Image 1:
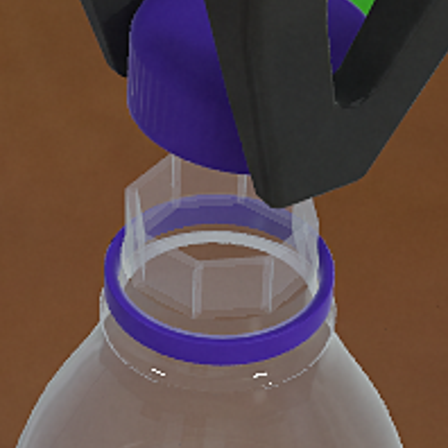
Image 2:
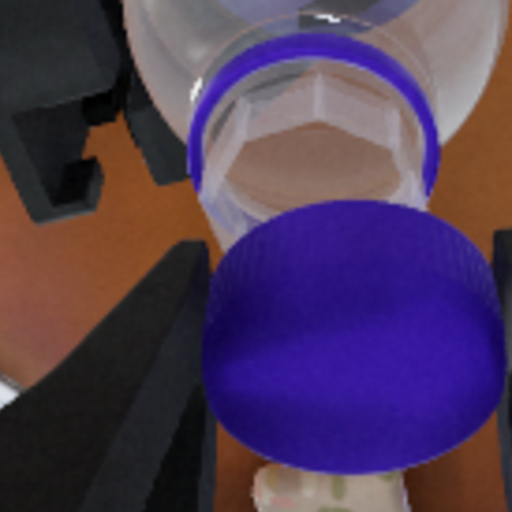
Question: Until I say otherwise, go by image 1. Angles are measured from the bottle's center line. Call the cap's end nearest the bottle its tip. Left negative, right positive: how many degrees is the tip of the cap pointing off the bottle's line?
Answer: -4°

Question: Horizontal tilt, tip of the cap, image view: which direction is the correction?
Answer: Right

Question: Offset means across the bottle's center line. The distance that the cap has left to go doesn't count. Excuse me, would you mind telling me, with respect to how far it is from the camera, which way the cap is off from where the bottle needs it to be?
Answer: Too far from the camera

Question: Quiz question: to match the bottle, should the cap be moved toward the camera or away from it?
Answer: Toward it

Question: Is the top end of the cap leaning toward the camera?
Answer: No

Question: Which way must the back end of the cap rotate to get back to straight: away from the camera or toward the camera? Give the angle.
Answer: Toward the camera, 3°

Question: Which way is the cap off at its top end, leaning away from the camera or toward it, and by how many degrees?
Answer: Away from the camera, 3°

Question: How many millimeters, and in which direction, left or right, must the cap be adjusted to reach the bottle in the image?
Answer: 2 mm, left
